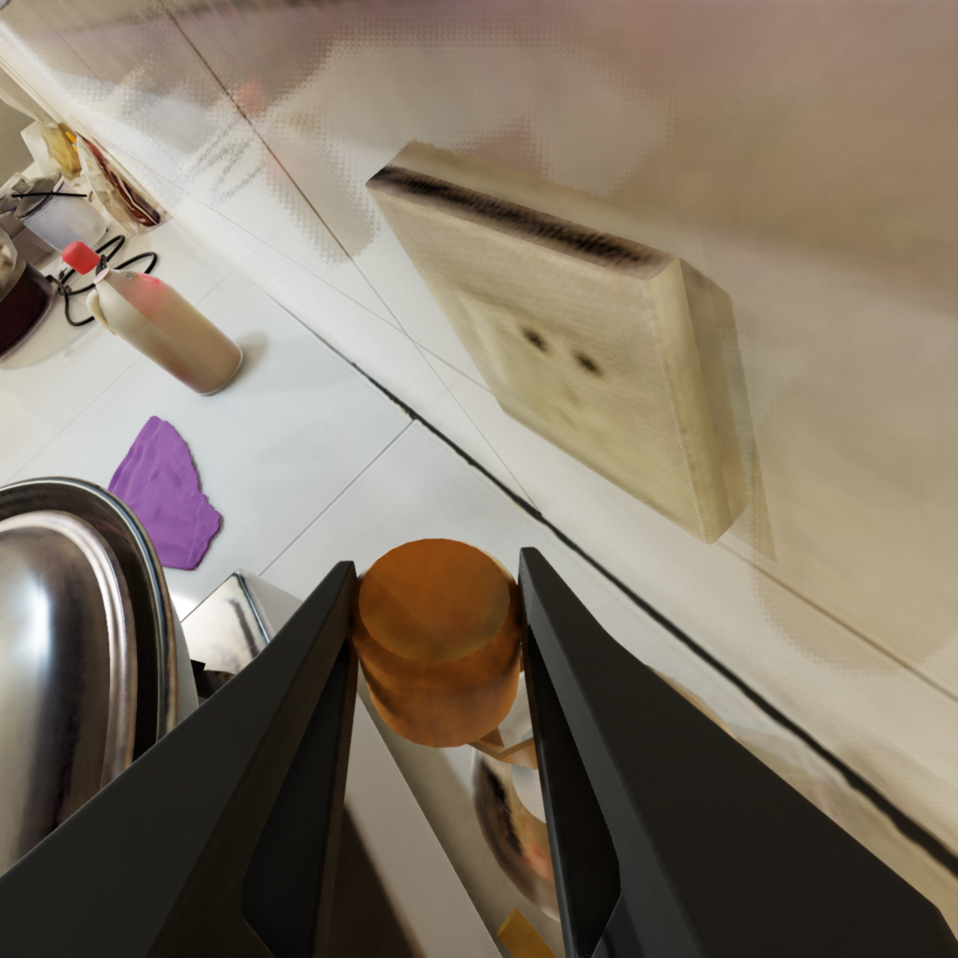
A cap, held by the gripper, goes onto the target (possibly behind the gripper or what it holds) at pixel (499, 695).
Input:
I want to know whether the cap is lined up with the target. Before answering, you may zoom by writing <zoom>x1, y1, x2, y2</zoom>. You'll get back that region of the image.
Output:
<zoom>220, 390, 650, 820</zoom>
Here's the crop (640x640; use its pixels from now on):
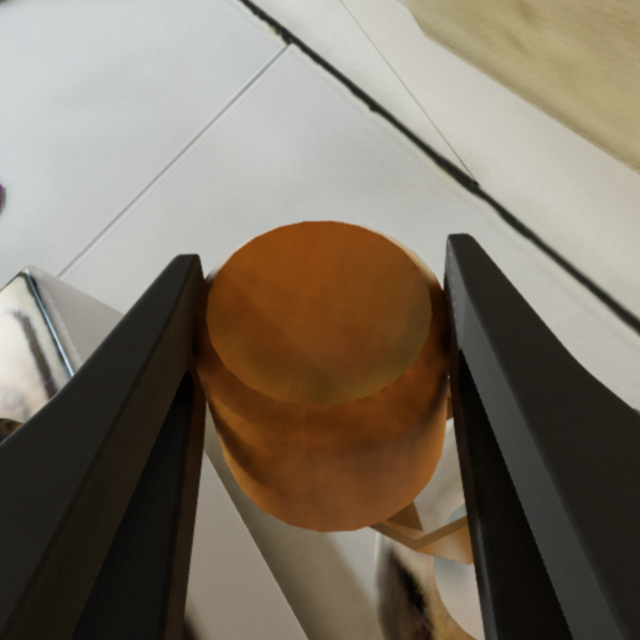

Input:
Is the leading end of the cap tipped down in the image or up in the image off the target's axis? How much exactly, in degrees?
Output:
26° down

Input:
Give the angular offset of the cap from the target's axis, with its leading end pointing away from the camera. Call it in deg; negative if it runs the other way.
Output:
+17

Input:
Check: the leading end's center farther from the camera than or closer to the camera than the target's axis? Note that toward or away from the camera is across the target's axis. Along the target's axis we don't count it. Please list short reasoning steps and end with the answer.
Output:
Leading end at (333, 418), target at (416, 453)
Gap along the axis ≈ 19.6 mm
Pushed straight on, it lands at (387, 443)
Its miss has a component of 30.8 px farther from the camera
Scale that way ≈ 5.45 px/mm
Offset = 30.8 / 5.45 = 5.7 mm
So: farther

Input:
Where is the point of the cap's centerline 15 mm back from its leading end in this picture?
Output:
(332, 362)

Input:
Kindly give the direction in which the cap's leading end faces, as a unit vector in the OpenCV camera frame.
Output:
[-0.04, 0.75, 0.67]

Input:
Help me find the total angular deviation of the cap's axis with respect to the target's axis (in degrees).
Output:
31
